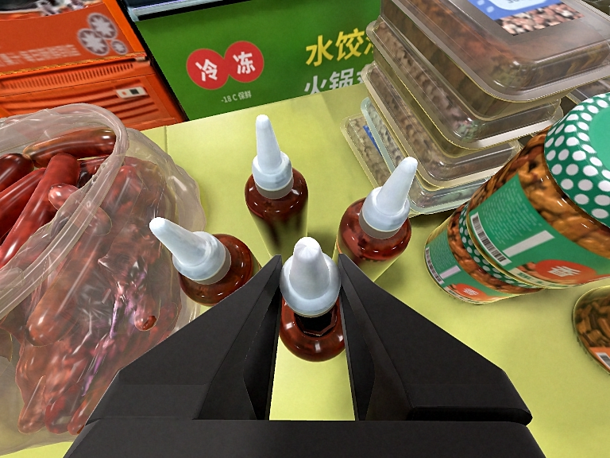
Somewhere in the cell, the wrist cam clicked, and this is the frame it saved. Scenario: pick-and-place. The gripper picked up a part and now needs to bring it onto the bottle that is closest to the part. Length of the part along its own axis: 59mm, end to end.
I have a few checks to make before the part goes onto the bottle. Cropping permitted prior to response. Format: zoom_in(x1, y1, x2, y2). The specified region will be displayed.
zoom_in(230, 220, 360, 350)
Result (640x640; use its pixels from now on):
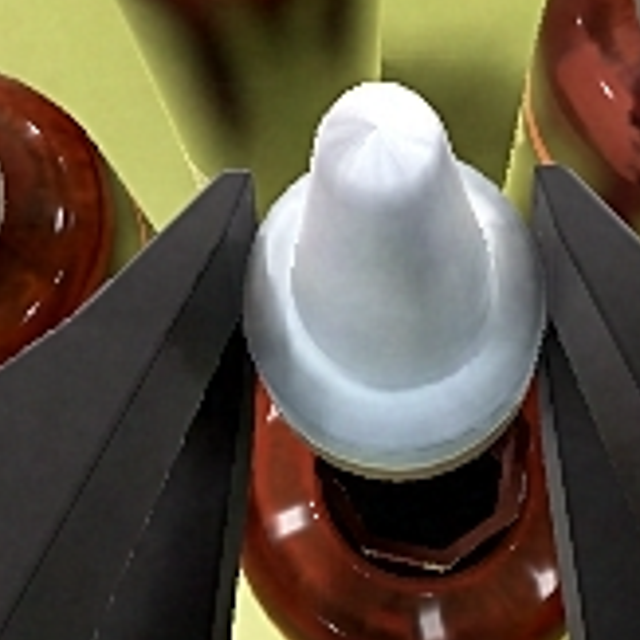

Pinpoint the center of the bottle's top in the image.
(423,447)

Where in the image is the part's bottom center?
(397,337)

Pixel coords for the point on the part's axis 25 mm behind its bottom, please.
(393,276)

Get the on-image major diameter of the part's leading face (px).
278

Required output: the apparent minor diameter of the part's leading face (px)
273

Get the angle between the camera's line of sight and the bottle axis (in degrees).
6

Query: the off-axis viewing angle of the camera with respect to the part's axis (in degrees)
11

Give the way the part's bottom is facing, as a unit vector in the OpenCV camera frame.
[0.03, 0.42, 0.91]

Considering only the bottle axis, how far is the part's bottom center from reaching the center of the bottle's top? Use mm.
Can't tell exactly from nearly end-on: probably 0 to 13 mm. A look from the side would help.

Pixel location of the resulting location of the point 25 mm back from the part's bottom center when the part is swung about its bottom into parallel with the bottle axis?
(392,277)

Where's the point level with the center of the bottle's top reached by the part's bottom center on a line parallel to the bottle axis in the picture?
(397,346)

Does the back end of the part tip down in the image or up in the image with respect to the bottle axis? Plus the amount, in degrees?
0°

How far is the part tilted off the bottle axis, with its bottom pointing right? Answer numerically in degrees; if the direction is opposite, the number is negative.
0

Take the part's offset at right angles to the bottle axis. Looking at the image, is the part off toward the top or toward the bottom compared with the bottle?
It's off toward the top of the image.

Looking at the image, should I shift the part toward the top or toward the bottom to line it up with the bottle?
Shift it toward the bottom of the image.

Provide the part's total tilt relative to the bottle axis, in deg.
0
